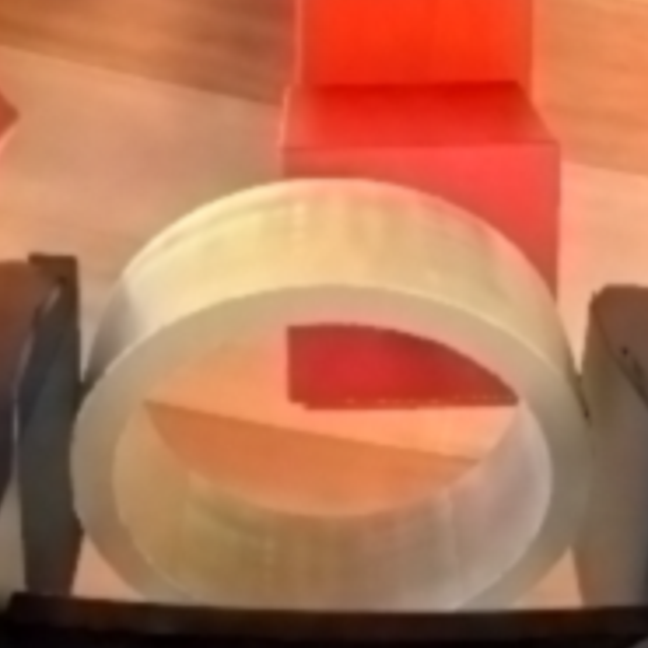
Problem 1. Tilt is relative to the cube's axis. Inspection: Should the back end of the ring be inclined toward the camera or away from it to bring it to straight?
The back end should be inclined 14° toward the camera.
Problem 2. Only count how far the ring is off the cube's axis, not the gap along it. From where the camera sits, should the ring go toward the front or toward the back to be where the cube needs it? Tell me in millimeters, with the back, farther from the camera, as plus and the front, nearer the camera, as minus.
+1 mm
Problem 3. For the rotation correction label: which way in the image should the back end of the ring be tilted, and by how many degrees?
Right, 2°
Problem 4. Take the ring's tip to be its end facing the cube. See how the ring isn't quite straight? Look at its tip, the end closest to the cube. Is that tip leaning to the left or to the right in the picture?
Right
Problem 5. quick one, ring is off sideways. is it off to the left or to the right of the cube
to the left
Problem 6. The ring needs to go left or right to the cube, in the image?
Right
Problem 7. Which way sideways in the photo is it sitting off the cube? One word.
left
